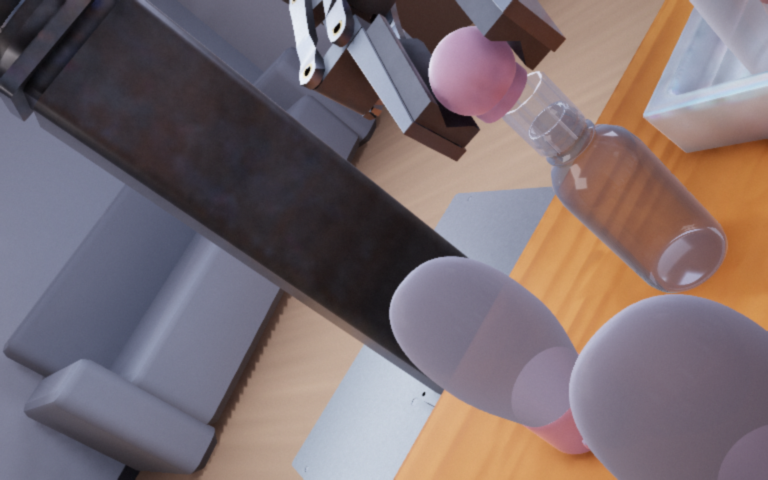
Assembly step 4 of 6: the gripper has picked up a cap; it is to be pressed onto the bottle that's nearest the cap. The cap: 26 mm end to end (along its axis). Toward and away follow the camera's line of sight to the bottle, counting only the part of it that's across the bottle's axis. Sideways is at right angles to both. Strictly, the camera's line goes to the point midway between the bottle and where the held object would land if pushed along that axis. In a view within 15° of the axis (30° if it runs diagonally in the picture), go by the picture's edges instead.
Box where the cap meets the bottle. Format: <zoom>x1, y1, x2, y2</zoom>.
<zoom>400, 10, 580, 190</zoom>
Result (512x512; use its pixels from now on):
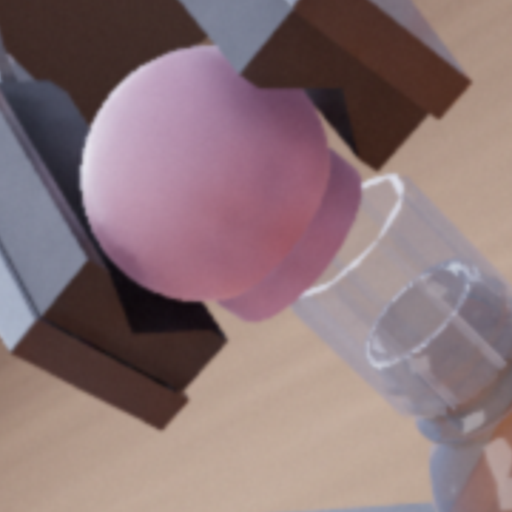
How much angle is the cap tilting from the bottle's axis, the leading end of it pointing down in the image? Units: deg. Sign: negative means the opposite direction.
-7
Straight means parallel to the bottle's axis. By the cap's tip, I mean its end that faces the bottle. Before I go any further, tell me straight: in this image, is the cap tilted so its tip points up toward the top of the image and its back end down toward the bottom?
Yes
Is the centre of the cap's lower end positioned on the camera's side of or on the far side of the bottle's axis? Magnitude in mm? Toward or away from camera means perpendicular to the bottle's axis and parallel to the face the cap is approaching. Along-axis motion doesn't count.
camera's side, 4.7 mm
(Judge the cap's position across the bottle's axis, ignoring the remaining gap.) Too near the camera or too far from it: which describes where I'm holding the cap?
Too near the camera.
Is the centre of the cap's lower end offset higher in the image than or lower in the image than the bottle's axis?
lower
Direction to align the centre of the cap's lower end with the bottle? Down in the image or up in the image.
up
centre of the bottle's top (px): [342, 236]
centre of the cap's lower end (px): [297, 244]
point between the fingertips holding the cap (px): [227, 207]
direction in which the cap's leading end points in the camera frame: [0.80, 0.46, 0.39]
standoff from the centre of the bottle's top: 4.9 mm
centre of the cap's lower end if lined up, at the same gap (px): [312, 206]
